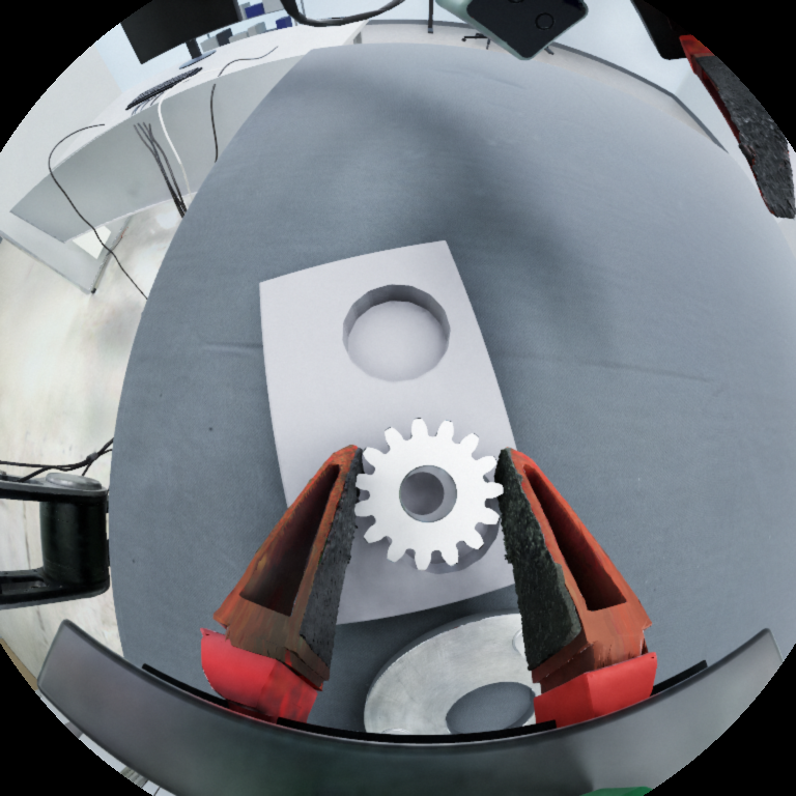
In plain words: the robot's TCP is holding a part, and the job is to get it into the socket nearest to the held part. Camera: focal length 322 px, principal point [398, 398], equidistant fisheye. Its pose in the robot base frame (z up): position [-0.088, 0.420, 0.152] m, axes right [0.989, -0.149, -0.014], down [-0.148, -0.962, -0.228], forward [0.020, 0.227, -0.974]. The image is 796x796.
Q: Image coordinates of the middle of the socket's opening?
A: [443, 517]
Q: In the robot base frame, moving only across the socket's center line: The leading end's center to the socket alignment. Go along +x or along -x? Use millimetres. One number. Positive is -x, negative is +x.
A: -7.1
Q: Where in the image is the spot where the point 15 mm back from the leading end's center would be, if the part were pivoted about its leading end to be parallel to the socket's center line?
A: [425, 496]
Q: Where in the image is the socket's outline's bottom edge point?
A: [442, 574]
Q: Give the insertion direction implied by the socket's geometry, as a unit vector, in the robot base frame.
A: [0.00, 0.00, -1.00]
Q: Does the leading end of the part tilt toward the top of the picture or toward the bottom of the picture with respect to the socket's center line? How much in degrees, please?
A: 4° down
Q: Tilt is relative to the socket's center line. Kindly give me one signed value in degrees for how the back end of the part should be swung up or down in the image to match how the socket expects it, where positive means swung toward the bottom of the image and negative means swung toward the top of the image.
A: +4°
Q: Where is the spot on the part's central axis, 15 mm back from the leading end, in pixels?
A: [425, 493]
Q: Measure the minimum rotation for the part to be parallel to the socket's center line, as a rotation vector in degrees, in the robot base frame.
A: [3, -1, 0]
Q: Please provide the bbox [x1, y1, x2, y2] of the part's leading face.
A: [361, 433, 482, 553]
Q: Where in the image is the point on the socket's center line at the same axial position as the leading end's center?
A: [447, 522]
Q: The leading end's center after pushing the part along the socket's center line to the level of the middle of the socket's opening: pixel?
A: [420, 491]
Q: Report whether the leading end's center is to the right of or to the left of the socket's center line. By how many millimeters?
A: 8.7 mm left
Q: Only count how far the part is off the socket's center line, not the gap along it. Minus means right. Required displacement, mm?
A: -8.7 mm
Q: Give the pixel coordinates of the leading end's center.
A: [422, 493]
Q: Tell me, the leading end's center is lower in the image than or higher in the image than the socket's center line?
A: higher
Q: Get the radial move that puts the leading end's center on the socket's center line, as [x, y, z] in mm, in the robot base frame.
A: [7.1, -11.5, 0.0]
